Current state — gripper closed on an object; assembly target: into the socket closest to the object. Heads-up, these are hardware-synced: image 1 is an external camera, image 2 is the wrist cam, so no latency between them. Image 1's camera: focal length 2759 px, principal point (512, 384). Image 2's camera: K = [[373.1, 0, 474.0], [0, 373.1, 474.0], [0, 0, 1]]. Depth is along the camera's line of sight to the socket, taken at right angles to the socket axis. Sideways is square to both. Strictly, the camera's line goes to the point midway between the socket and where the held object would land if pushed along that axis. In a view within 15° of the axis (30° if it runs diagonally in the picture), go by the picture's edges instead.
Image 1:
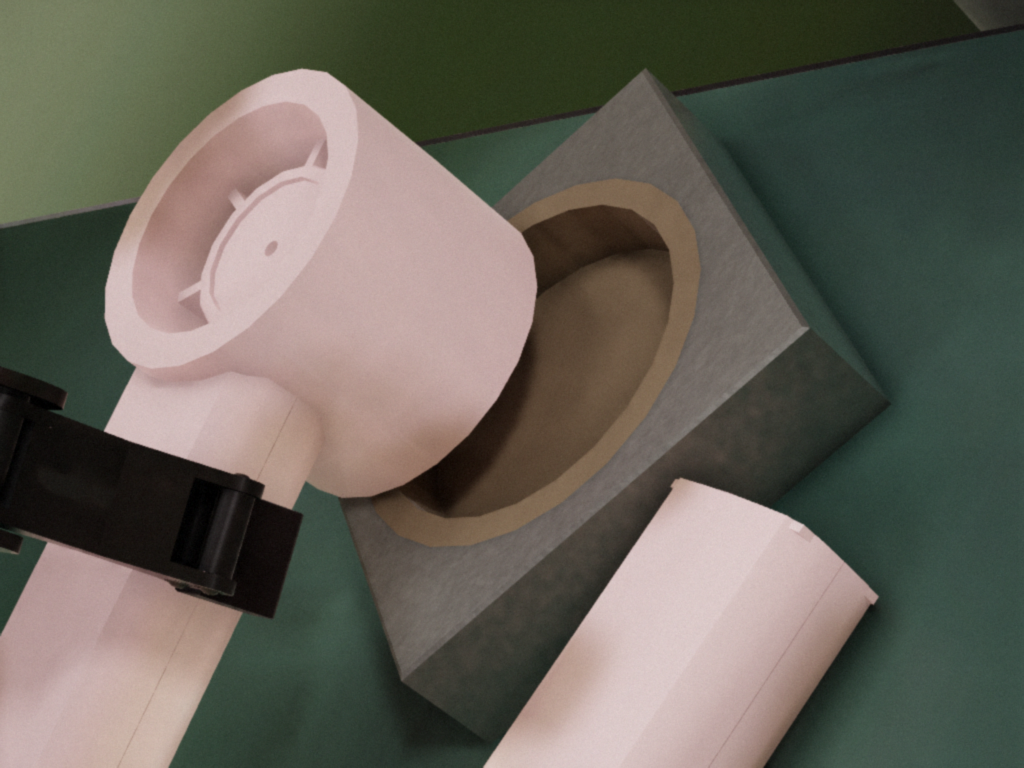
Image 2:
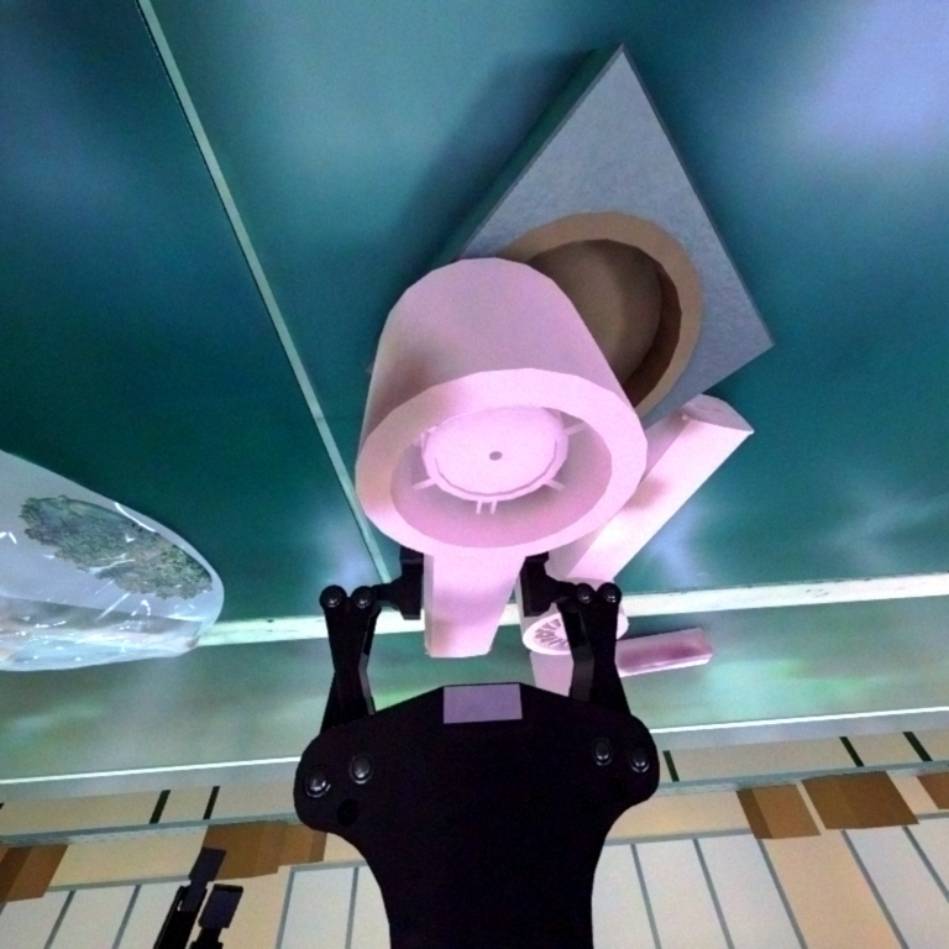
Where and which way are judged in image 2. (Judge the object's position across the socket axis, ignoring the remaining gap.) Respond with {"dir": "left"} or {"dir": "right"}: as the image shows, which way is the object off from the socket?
{"dir": "left"}

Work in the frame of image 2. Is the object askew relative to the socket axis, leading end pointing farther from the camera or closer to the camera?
closer

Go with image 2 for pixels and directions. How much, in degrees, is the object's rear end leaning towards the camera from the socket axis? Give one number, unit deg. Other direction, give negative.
-3

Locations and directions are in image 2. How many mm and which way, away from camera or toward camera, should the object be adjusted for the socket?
10.1 mm away from the camera.

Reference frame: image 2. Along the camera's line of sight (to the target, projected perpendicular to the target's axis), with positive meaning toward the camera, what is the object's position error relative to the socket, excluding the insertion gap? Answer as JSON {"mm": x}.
{"mm": 10.1}
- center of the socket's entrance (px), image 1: (525, 358)
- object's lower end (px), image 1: (410, 353)
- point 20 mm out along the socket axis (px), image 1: (452, 296)
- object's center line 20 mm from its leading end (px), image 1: (336, 297)
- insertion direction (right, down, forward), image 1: [0.63, 0.53, 0.57]
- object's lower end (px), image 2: (481, 367)
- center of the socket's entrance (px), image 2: (570, 359)
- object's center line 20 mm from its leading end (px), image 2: (488, 409)
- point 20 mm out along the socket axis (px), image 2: (587, 397)
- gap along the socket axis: 3.4 mm
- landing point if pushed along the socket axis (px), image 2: (480, 361)
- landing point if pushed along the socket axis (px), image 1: (422, 363)
